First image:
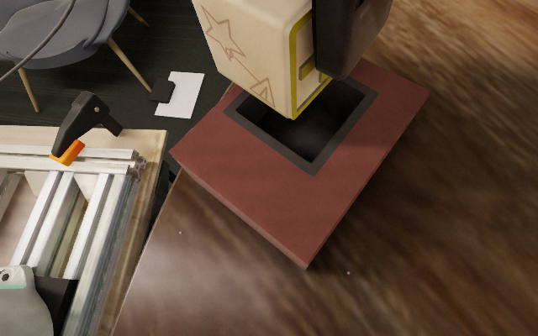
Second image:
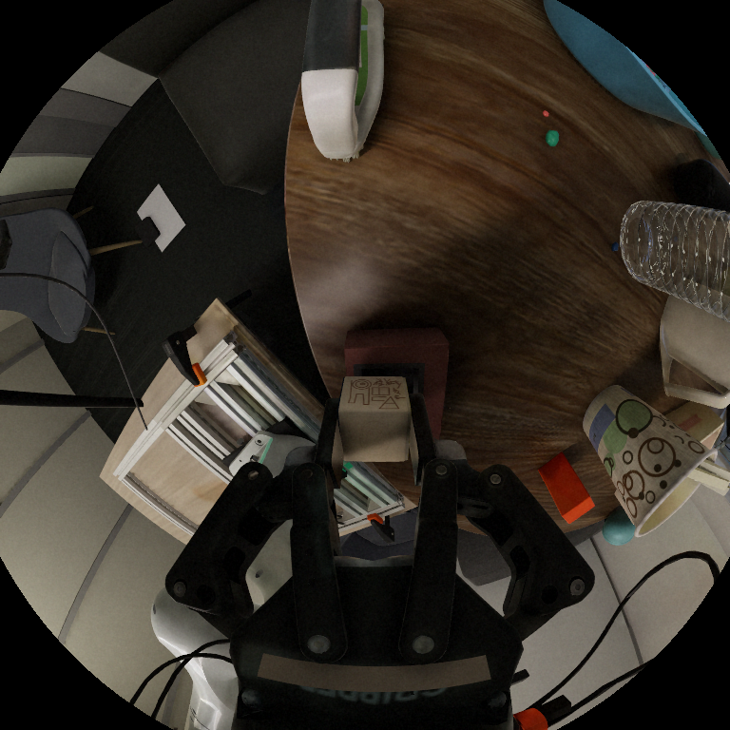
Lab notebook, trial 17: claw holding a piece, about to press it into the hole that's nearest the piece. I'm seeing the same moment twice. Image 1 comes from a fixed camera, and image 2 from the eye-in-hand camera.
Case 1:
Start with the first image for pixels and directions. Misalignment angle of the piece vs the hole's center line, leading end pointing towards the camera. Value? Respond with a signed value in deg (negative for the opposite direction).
1
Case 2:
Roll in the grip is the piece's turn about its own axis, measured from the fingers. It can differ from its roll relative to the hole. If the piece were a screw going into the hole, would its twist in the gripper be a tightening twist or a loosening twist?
It would be a tightening twist of 2 degrees.
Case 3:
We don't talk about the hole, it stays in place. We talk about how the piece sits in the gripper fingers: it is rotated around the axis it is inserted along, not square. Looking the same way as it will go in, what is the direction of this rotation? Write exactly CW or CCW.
CW
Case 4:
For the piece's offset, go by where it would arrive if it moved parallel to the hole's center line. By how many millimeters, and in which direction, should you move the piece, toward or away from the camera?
7 mm toward the camera
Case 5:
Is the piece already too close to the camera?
No
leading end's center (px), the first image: (283, 65)
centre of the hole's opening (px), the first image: (299, 102)
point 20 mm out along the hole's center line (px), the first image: (301, 55)
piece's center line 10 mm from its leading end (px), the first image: (282, 37)
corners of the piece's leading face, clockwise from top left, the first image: (214, 73), (276, 18), (353, 57), (292, 123)
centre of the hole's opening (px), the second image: (389, 393)
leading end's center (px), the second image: (375, 400)
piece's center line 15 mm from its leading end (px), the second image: (375, 417)
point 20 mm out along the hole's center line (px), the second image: (391, 414)
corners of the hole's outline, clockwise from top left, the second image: (359, 369), (418, 366), (416, 414), (362, 417)
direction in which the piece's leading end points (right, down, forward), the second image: [0.03, -0.44, 0.90]
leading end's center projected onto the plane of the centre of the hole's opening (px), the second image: (374, 390)
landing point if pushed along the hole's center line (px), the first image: (284, 87)
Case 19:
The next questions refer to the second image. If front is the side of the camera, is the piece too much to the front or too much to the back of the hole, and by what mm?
Too much to the front, 2 mm.
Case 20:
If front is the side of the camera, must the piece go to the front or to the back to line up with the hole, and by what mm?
To the back, 2 mm.
